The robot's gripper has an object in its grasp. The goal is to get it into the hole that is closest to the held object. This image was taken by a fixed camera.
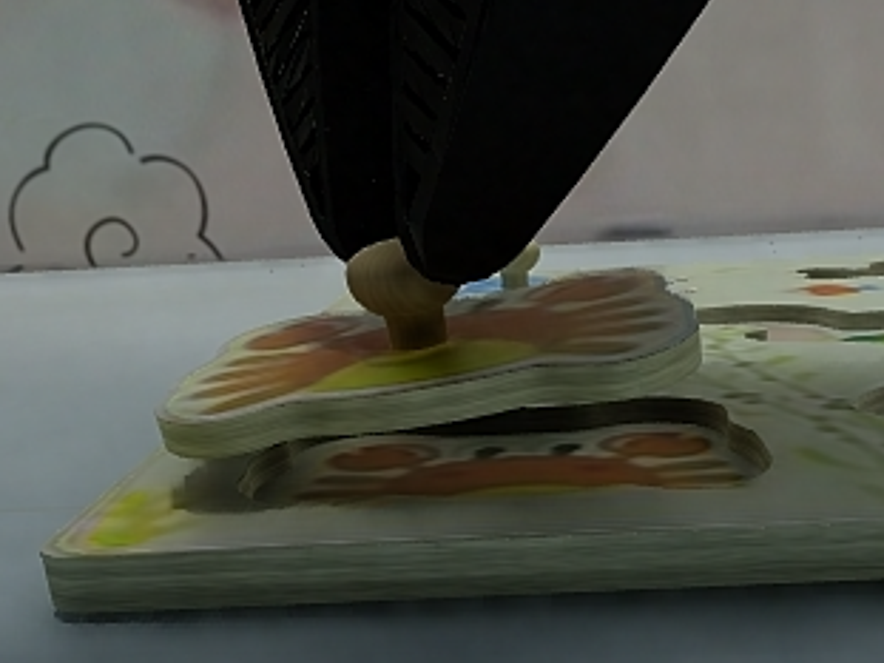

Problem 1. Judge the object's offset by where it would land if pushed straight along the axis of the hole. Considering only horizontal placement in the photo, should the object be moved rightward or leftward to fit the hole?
It should be moved rightward.
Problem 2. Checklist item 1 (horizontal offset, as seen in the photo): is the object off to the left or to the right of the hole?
Left
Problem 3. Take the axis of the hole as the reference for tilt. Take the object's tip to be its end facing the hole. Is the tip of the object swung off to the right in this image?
Yes.
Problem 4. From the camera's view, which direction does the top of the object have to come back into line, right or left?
Right
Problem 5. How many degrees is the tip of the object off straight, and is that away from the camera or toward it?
4°, away from the camera
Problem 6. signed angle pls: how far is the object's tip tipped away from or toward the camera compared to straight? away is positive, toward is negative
+4°
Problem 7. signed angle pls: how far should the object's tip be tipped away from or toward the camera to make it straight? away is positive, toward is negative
-4°
